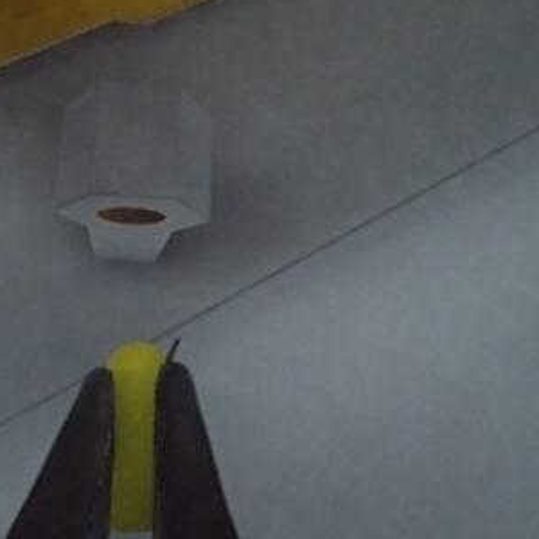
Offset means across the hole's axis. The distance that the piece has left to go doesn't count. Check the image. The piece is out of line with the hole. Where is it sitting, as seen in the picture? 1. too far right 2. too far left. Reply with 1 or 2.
1
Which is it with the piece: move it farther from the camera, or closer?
Move it farther from the camera, 2.9 mm.
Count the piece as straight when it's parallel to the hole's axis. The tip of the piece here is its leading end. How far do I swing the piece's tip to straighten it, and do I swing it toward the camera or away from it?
6.6°, away from the camera
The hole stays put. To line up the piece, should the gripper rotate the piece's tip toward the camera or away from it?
Rotate the tip 6.6° away from the camera.
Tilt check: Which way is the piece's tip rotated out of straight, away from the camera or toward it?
The tip is rotated 6.6° toward the camera.
